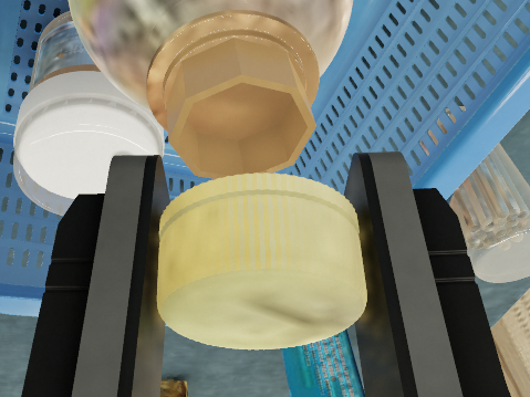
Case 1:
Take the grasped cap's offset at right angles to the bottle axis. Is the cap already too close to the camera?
No
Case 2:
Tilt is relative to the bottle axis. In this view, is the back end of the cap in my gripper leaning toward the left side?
Yes
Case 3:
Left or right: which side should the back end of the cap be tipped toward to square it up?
Right
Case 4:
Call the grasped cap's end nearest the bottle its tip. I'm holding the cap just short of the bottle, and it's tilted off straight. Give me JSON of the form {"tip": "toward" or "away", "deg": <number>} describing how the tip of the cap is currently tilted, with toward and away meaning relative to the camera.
{"tip": "toward", "deg": 7}
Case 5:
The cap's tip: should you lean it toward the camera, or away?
away
